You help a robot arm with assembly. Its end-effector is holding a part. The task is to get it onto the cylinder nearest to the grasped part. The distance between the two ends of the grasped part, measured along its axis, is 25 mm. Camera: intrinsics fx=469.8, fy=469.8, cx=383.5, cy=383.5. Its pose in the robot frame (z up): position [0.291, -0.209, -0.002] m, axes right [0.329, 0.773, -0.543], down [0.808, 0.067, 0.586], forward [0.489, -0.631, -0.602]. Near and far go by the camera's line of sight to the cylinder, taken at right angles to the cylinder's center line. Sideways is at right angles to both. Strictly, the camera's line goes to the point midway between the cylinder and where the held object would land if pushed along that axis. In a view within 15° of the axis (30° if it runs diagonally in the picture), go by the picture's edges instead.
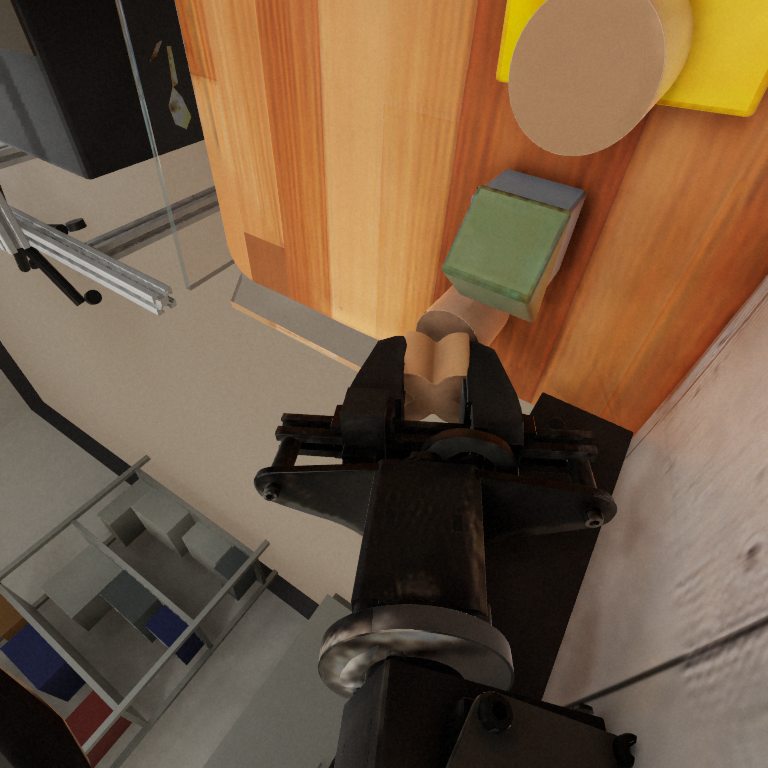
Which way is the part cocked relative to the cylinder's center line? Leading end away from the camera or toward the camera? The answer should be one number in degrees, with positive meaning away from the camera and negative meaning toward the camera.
14
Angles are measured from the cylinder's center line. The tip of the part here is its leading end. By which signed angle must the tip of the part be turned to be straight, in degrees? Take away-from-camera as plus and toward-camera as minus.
-14°
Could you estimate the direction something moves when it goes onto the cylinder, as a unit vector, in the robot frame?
[0.00, 0.00, -1.00]
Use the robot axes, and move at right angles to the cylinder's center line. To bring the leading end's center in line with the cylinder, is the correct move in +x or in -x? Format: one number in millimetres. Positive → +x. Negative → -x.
-2.2
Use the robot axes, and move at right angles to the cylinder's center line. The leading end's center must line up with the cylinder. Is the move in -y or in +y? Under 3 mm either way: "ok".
ok
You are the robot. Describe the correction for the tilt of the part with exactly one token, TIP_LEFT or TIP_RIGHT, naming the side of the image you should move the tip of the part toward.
TIP_RIGHT
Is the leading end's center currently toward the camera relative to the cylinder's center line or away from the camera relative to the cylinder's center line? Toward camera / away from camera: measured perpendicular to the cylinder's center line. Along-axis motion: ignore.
Away
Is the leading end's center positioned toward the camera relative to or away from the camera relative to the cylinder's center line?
Away
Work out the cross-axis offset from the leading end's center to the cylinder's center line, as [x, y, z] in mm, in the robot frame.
[-2.2, 1.4, 0.0]
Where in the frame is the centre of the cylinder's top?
[446, 341]
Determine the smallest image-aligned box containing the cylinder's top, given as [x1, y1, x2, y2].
[415, 310, 479, 370]
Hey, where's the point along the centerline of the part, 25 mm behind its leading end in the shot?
[433, 400]
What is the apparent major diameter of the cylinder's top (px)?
72 px
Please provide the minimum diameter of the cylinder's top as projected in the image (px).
52 px
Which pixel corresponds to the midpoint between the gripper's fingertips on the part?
[435, 363]
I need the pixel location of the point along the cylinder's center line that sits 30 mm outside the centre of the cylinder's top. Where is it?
[408, 385]
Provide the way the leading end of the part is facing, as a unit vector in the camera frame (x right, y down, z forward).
[0.12, -0.66, 0.74]
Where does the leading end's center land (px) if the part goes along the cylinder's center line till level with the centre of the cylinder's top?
[445, 346]
